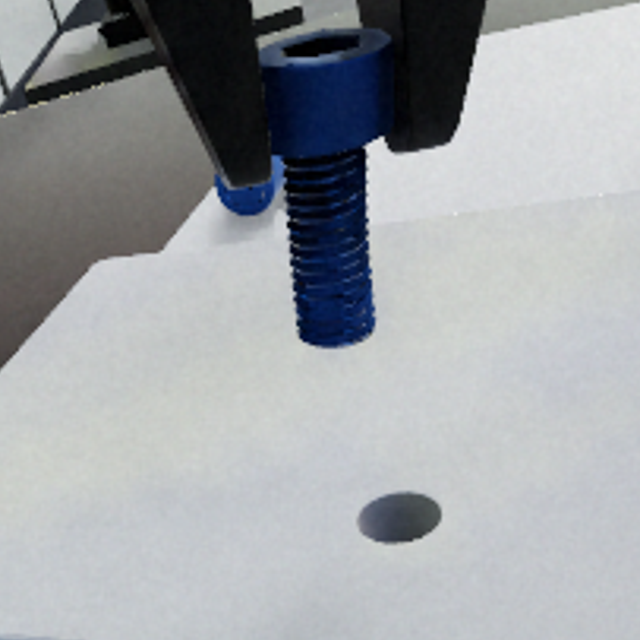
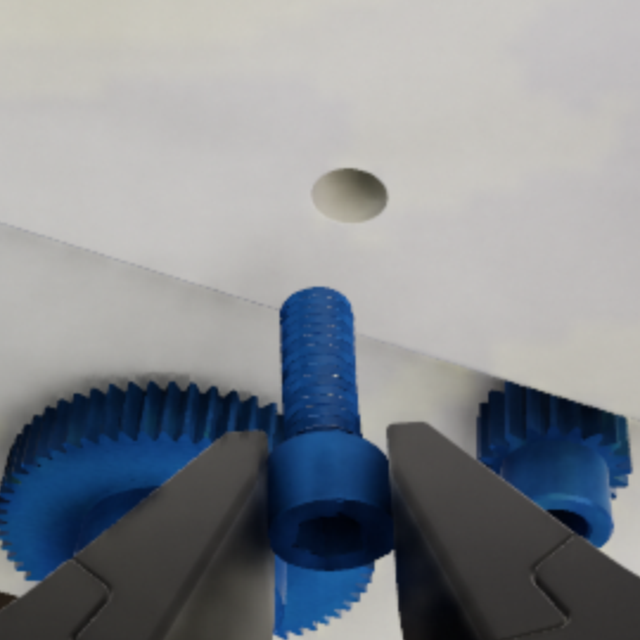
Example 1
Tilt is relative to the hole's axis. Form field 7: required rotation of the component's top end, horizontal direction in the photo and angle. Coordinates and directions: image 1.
Left, 6.9°
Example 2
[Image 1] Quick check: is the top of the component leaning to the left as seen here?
No.
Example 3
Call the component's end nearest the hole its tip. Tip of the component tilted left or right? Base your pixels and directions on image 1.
Left
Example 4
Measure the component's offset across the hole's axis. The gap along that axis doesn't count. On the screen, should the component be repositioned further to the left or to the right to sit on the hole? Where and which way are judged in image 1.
It should be repositioned further to the right.
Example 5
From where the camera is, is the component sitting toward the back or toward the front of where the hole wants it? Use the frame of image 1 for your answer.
back
